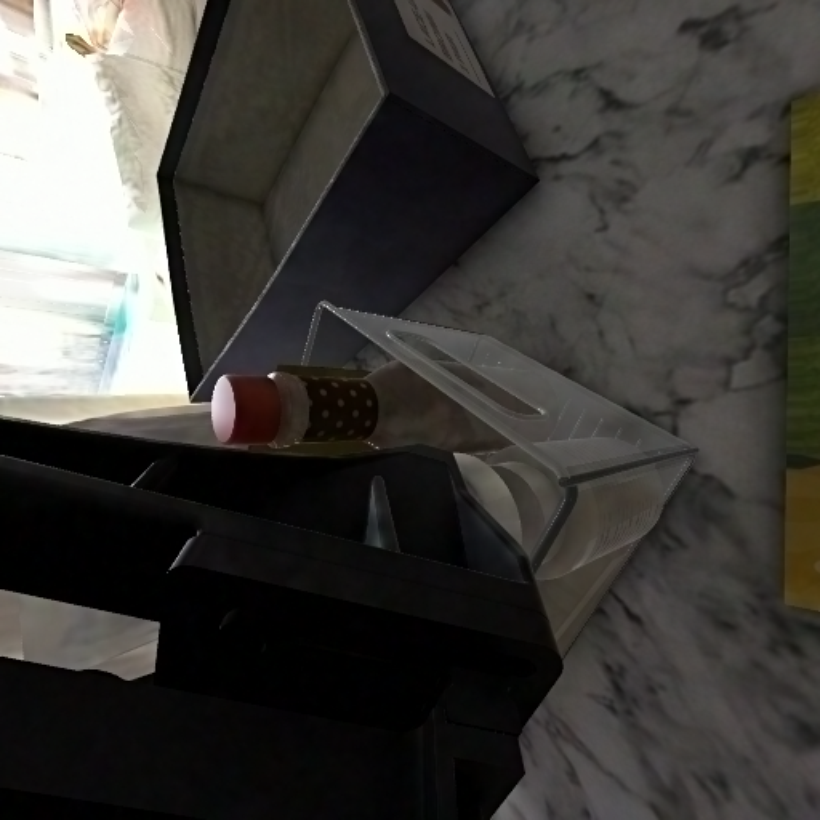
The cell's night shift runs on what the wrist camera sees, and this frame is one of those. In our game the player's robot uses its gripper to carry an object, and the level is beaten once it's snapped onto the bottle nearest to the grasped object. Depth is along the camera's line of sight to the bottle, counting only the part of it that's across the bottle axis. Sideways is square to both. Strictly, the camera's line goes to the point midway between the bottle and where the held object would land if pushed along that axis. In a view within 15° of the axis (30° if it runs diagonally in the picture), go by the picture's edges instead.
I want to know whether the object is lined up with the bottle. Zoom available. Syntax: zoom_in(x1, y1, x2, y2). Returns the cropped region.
zoom_in(410, 410, 630, 630)
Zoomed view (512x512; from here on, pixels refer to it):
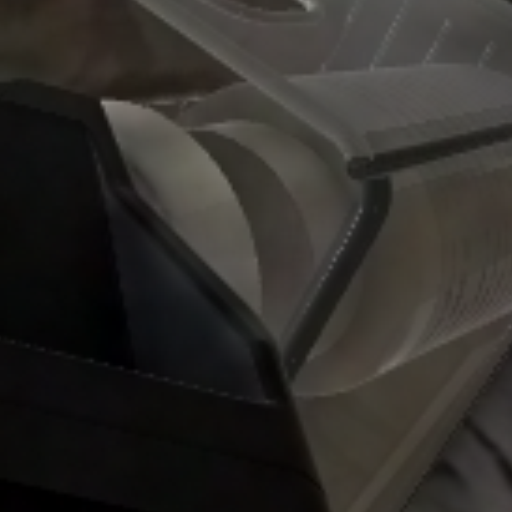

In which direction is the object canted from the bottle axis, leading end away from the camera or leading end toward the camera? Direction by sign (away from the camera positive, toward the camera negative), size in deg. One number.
0

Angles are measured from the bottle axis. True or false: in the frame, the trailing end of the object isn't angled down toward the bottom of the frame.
False

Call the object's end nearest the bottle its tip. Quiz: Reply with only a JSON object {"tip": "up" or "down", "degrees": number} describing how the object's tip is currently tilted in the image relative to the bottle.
{"tip": "up", "degrees": 4}
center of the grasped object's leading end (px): [125, 254]
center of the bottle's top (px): [201, 255]
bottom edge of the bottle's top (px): [241, 387]
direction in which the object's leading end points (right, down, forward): [0.71, -0.06, 0.70]
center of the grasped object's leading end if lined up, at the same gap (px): [130, 274]
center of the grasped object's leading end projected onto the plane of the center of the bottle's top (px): [195, 236]
